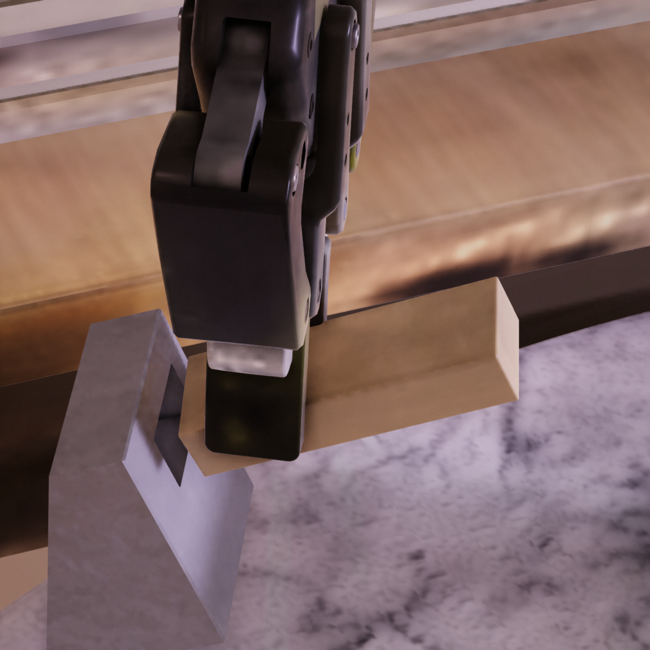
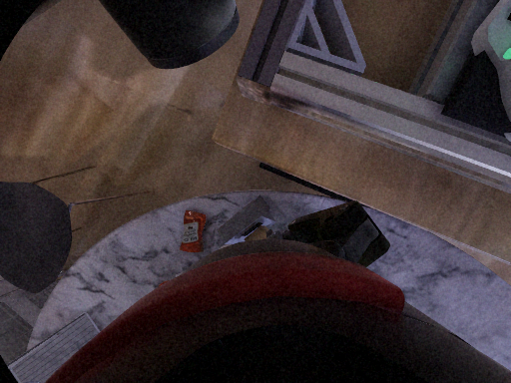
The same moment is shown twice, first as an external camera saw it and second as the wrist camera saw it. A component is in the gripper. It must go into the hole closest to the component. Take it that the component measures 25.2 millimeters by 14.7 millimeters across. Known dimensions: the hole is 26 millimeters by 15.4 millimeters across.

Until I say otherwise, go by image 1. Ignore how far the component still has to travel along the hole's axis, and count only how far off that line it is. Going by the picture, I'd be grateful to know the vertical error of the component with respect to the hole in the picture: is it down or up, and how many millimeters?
Up, 1.0 mm

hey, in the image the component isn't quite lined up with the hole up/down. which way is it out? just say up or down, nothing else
up

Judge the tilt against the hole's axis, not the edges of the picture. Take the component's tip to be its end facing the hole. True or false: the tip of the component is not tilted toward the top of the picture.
True

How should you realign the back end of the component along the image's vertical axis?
Tilt it down

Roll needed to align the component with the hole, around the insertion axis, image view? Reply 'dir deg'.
cw 5

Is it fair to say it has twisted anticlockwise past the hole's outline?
Yes

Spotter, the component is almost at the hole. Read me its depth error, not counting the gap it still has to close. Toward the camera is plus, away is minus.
-1.4 mm

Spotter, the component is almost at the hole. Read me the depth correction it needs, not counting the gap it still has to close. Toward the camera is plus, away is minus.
+1.4 mm
